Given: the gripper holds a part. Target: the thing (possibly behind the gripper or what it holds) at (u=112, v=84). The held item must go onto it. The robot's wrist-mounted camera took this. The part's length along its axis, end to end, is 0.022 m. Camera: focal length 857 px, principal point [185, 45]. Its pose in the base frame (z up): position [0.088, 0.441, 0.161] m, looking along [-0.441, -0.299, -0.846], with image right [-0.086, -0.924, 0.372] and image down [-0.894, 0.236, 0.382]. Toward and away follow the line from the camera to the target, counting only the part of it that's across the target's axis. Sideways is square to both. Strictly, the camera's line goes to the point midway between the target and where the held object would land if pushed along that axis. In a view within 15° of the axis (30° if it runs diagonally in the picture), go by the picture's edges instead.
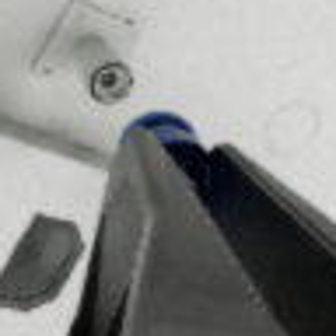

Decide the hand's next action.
Swing the part's rear end 13° away from the camera, pivoting on its leading end. Move the part 6.6 mm toward the camera. Then slide it straight on.
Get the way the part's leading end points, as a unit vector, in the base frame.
[-0.20, -0.10, -0.98]
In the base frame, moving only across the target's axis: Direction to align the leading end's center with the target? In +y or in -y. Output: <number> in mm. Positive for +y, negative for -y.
2.6
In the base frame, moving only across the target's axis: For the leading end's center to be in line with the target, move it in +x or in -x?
+x
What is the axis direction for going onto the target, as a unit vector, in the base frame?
[0.00, 0.00, -1.00]
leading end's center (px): [157, 148]
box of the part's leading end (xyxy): [117, 109, 196, 186]
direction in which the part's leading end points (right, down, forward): [-0.25, -0.22, 0.94]
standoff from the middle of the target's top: 15.6 mm
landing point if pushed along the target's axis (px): [129, 109]
